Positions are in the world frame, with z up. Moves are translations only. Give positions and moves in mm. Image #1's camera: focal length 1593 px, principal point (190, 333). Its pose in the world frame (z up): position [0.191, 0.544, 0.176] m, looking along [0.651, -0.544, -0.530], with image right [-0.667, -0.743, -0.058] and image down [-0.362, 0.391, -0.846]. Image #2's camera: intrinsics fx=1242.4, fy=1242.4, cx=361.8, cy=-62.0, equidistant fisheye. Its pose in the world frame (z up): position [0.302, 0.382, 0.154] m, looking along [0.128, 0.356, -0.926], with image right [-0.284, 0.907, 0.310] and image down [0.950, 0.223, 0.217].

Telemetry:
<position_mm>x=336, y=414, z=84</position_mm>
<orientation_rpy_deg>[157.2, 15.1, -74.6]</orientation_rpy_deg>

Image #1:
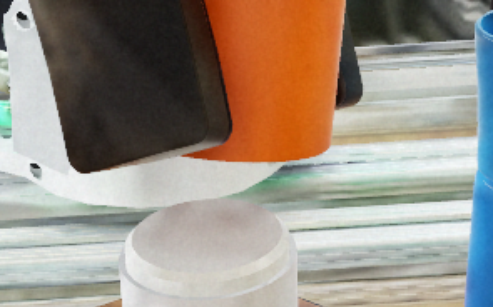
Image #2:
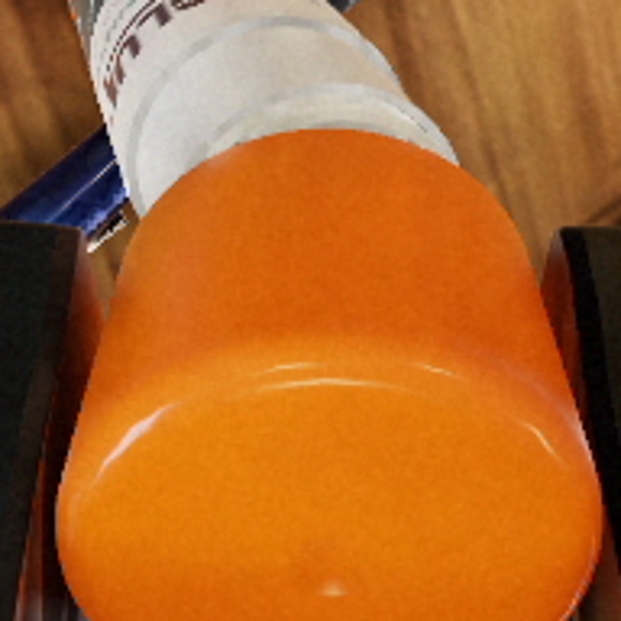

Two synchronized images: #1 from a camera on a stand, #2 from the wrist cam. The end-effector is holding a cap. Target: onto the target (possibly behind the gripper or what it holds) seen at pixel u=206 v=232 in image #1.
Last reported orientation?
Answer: [157.2, 15.1, -74.6]
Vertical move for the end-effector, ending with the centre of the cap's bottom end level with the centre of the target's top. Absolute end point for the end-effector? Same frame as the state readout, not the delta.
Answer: x=336, y=414, z=71
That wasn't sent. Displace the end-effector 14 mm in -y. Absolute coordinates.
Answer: x=336, y=400, z=84
